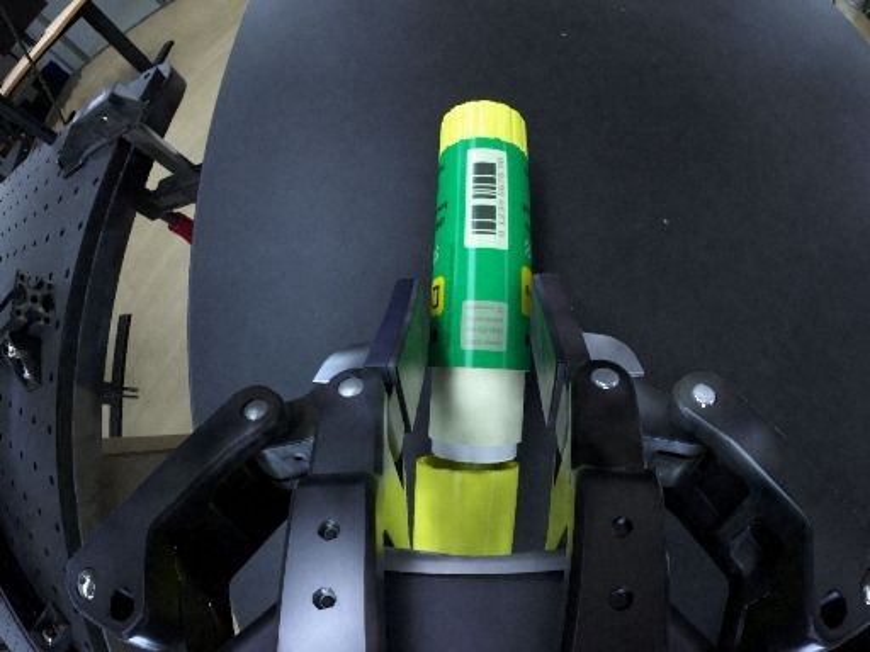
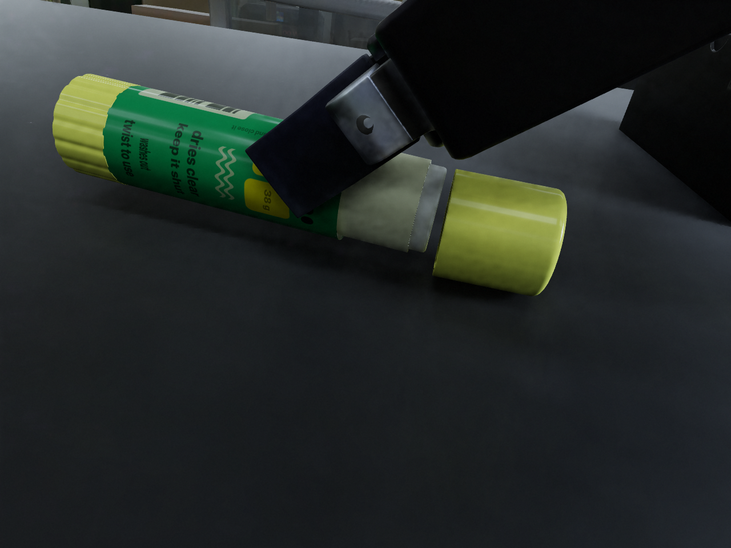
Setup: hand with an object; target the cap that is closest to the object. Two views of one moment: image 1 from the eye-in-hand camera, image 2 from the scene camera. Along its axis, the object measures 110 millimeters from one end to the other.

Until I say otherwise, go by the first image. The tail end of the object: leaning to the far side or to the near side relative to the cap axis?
Near side

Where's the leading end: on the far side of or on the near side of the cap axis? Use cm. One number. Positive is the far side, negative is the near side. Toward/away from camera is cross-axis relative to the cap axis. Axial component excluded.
-0.24

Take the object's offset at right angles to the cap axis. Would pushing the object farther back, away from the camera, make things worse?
No

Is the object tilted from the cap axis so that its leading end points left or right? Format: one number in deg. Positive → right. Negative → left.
-1

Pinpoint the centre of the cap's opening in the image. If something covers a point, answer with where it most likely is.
(467, 462)

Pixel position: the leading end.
(473, 454)

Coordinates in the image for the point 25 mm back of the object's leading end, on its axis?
(478, 370)

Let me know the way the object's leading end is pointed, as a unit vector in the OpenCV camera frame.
[-0.05, 0.99, -0.14]

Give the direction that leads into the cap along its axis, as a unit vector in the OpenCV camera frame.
[-0.05, 0.98, -0.19]

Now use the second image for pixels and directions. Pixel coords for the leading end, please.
(436, 211)

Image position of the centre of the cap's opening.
(443, 223)

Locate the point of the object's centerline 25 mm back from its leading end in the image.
(352, 190)

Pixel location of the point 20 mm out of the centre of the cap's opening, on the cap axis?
(375, 209)

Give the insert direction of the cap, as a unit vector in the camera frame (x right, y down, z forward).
[0.97, 0.21, -0.11]

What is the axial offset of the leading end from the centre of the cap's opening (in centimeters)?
0.28

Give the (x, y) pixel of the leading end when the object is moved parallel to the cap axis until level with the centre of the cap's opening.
(445, 213)

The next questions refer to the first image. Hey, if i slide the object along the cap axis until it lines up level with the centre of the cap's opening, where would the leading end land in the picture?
(473, 463)
